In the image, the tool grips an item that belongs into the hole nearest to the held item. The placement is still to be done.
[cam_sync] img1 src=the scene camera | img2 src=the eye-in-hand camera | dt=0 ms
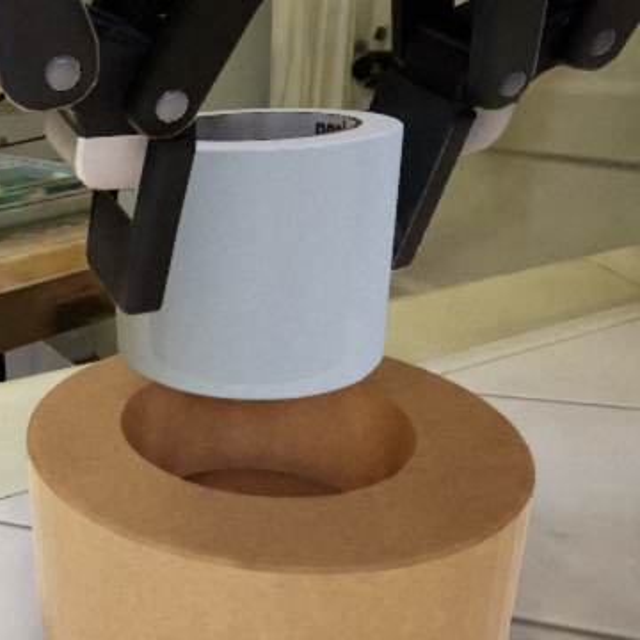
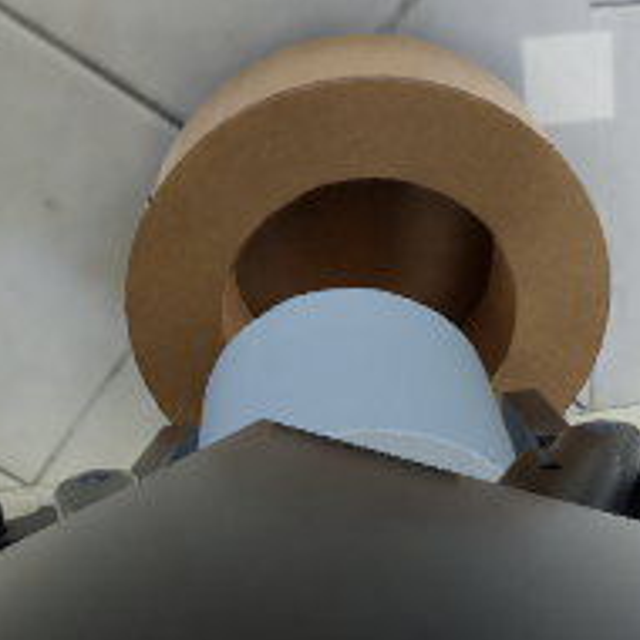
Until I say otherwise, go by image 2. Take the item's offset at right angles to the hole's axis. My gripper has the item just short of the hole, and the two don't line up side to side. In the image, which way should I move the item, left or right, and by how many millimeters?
Right, 6.4 mm
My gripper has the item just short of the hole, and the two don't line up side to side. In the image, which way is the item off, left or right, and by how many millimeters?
Left, 6.4 mm
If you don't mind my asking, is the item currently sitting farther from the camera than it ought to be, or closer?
farther
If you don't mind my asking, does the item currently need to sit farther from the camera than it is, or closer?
closer
